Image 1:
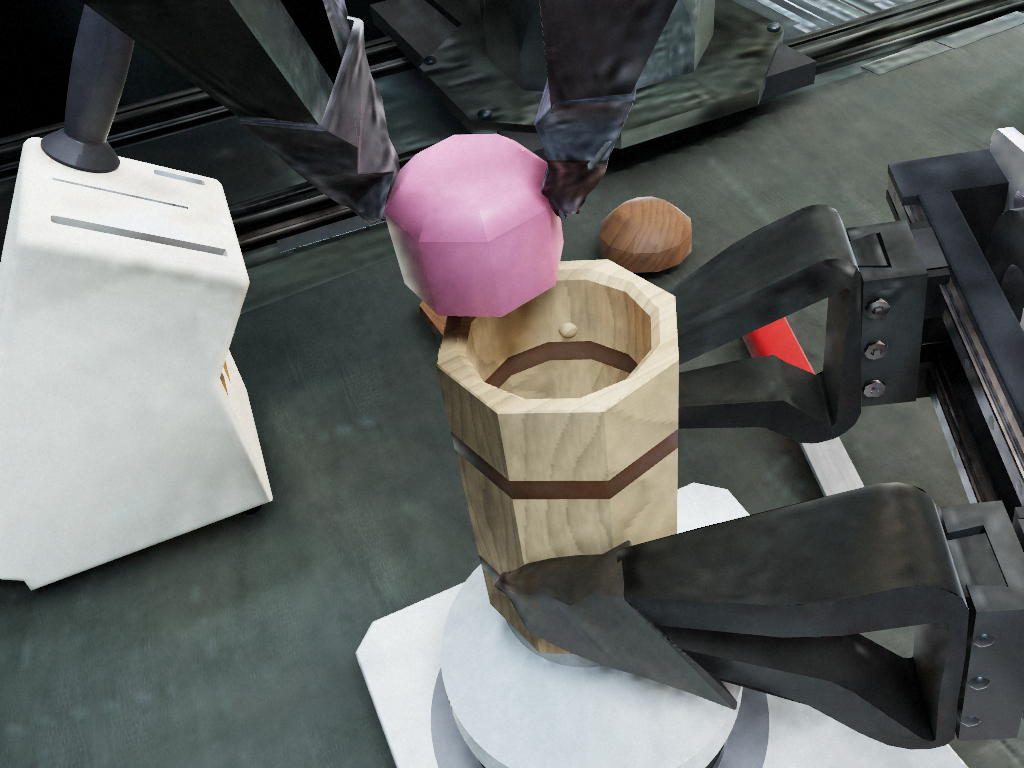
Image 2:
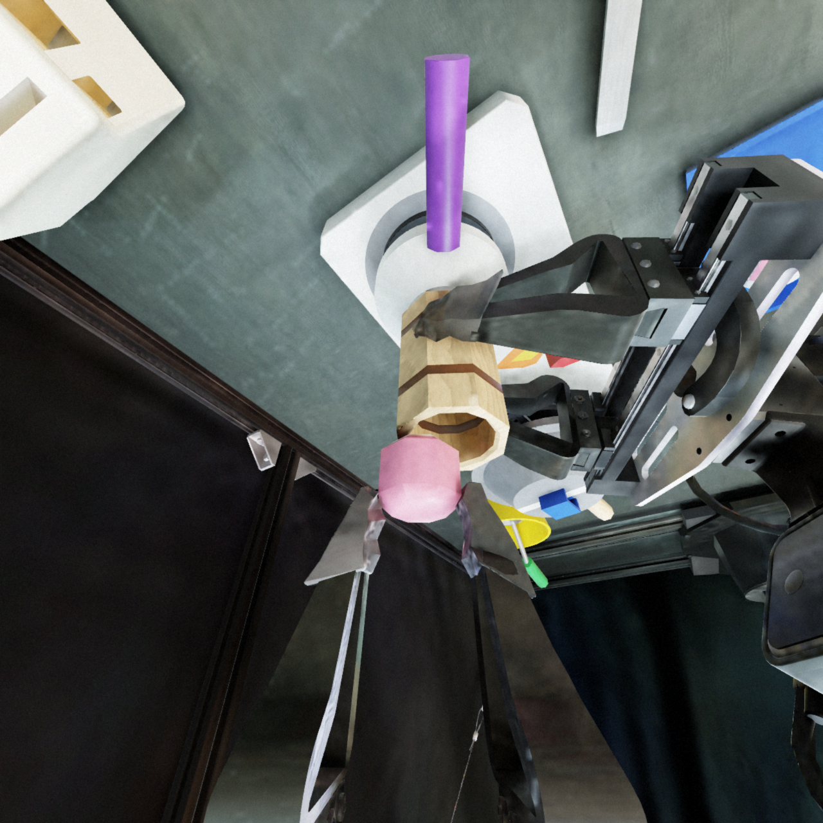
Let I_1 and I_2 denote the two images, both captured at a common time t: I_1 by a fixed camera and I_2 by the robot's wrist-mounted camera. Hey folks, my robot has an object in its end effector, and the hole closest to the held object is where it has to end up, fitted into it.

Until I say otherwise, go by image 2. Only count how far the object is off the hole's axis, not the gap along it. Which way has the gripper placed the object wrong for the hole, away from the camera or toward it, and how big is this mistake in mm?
Toward the camera, 6.9 mm.

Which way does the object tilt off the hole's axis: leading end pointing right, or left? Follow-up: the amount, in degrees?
Right, 1°

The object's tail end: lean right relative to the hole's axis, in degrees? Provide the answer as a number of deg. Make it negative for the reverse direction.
-1

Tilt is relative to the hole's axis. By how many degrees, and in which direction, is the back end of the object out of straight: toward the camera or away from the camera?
6°, away from the camera

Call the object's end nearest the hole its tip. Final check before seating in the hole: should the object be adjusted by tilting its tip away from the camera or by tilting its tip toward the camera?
It should be adjusted by tilting its tip 6° away from the camera.
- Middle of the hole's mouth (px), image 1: (557, 330)
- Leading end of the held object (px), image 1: (488, 281)
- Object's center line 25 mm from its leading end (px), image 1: (464, 166)
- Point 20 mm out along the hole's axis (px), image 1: (547, 235)
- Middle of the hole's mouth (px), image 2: (451, 442)
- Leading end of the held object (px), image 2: (419, 447)
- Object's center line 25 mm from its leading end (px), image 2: (419, 513)
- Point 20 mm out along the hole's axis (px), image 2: (455, 488)
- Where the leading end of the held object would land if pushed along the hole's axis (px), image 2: (419, 433)
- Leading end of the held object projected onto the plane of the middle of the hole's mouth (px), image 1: (492, 309)
